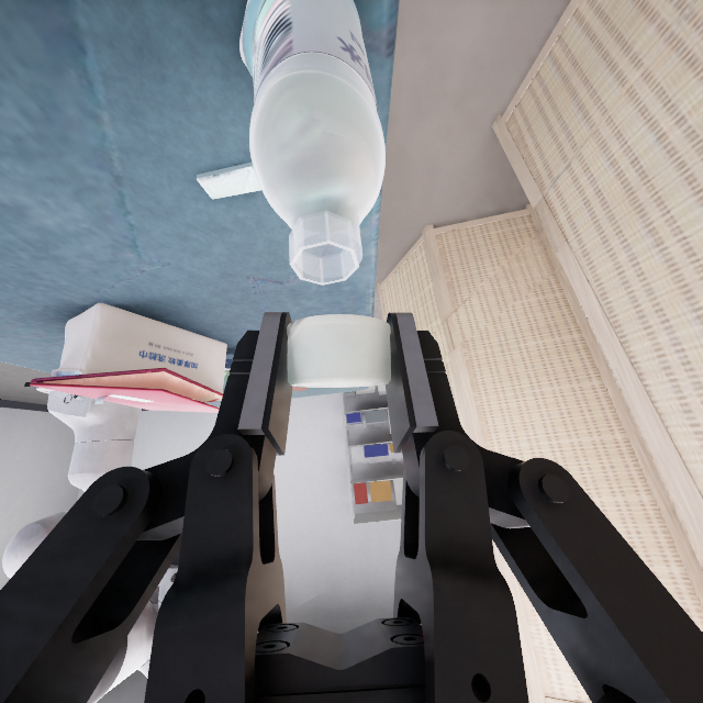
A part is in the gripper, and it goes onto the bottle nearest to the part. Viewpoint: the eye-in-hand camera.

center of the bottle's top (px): (325, 265)
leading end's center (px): (339, 330)
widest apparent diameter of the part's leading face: 103 px
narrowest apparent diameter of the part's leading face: 27 px
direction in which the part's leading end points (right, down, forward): [-0.02, -0.98, 0.18]
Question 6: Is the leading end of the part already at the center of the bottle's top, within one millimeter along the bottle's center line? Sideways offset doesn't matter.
no
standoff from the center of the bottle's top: 31.2 mm
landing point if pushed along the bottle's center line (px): (331, 248)
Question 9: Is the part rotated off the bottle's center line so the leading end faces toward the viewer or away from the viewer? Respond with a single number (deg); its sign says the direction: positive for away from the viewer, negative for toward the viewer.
-9
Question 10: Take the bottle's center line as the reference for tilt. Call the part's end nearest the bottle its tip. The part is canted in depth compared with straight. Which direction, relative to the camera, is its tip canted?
Toward the camera
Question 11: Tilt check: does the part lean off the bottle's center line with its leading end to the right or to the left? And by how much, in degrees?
right, 4°
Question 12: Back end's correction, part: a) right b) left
a
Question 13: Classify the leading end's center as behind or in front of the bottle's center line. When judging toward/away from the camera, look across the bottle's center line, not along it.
in front
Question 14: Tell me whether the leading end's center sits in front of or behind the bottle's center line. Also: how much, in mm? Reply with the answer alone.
in front, 9.1 mm
